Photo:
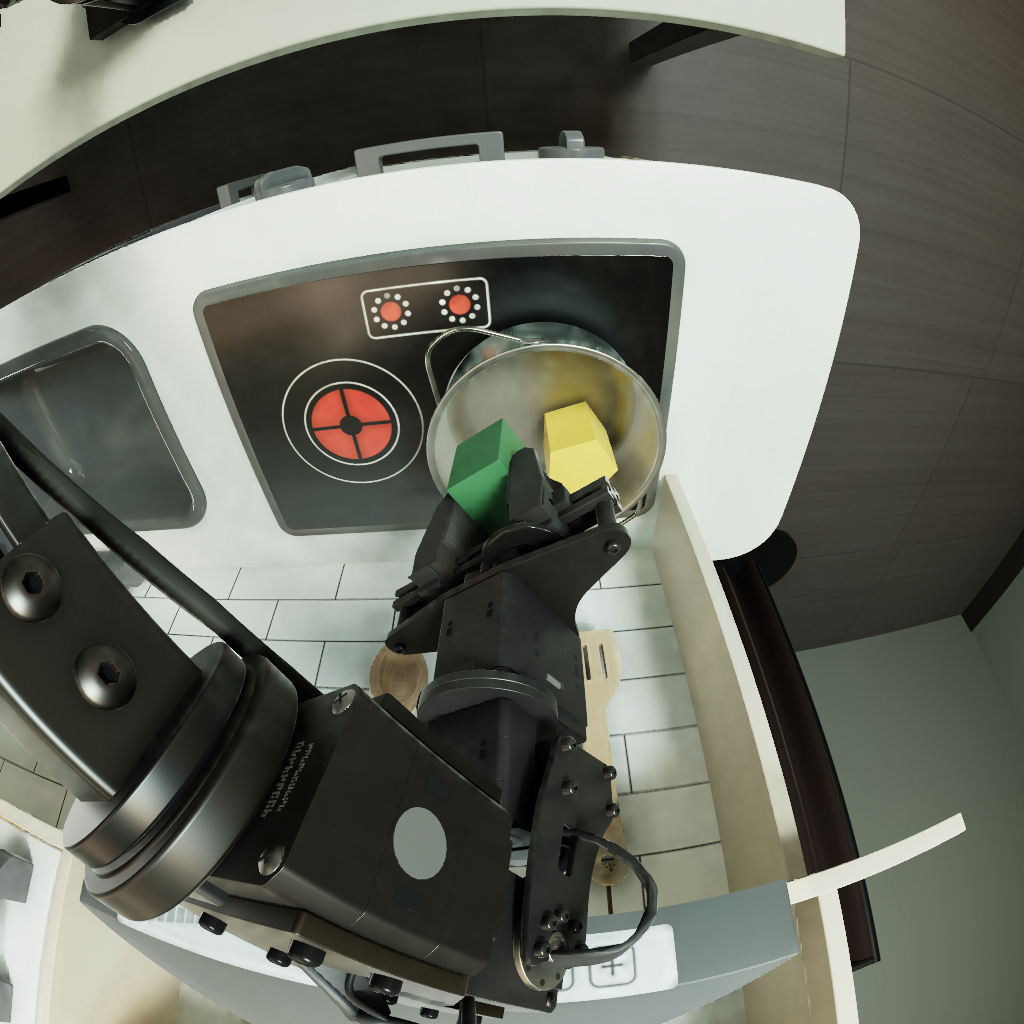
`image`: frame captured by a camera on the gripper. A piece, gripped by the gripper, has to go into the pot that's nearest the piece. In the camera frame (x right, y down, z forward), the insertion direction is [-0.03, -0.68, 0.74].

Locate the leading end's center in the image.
[503, 461]
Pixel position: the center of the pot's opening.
[548, 456]
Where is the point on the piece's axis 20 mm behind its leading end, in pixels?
[501, 486]
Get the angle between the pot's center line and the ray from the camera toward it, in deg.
37°
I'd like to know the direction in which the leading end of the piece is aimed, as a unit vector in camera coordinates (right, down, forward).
[0.03, -0.61, 0.79]
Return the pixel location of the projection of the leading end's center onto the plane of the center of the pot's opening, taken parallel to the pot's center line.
[503, 447]
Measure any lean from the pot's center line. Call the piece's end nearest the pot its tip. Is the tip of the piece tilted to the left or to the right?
The tip is tilted to the right.
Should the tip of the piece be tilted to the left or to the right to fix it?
The tip should be tilted to the left.
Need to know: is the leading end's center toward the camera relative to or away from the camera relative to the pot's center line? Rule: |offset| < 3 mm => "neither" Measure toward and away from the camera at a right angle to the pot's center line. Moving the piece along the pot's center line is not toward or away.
toward
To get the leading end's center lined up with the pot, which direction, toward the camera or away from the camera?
away
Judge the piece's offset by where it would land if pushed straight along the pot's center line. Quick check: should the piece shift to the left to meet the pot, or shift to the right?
It should shift to the right.
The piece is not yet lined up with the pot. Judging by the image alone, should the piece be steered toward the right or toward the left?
Toward the right
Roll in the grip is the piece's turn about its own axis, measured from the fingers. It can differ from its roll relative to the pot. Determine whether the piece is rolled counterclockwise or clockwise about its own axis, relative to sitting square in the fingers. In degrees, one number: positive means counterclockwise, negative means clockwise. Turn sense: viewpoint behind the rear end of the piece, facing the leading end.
-2
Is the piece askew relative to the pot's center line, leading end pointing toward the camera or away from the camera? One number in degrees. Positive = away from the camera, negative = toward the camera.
5
